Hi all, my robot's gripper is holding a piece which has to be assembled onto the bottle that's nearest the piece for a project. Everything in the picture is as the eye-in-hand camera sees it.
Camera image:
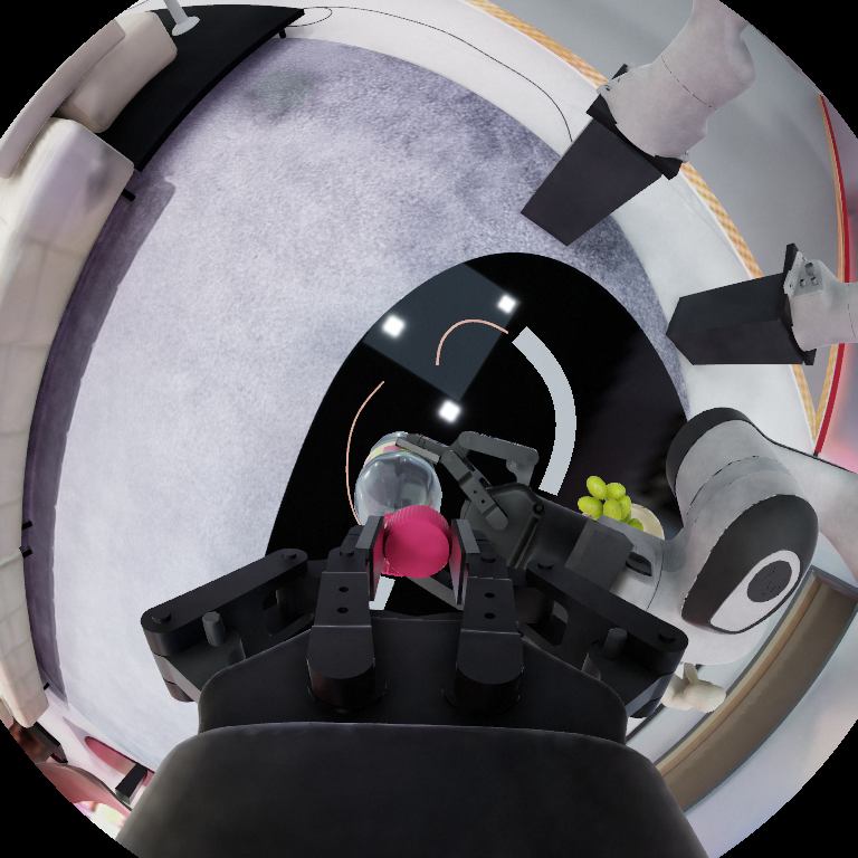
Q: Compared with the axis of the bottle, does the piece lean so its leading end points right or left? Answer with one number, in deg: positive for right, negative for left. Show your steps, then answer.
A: Leading end at [417, 535]
10 mm back along its center line: [417, 544]
If it were straight, that would be at [418, 545]
The difference has a component of 1.6 px left
At about 2.3 px/mm, that's 1.6 / 2.3 = 0.7 mm
Its back end leans asin(0.7 / 10) = 4° that way, so its leading end points right
Final answer: 4
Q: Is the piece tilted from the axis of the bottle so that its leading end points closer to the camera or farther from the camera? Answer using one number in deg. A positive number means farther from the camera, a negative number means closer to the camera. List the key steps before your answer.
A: Leading end at [417, 535]
10 mm back along its center line: [417, 544]
If it were straight, that would be at [418, 545]
The difference has a component of 0.4 px closer to the camera
At about 2.04 px/mm, that's 0.4 / 2.04 = 0.2 mm
Its back end leans asin(0.2 / 10) = 1° that way, so its leading end points farther from the camera
Final answer: 1
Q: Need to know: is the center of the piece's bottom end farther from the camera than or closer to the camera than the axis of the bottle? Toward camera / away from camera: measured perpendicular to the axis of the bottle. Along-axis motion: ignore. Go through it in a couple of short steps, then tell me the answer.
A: Leading end at [417, 535], bottle at [396, 555]
Gap along the axis ≈ 3.9 mm
Pushed straight on, it lands at [417, 532]
Its miss has a component of 22.2 px closer to the camera
Scale that way ≈ 1.87 px/mm
Offset = 22.2 / 1.87 = 11.9 mm
Final answer: Closer
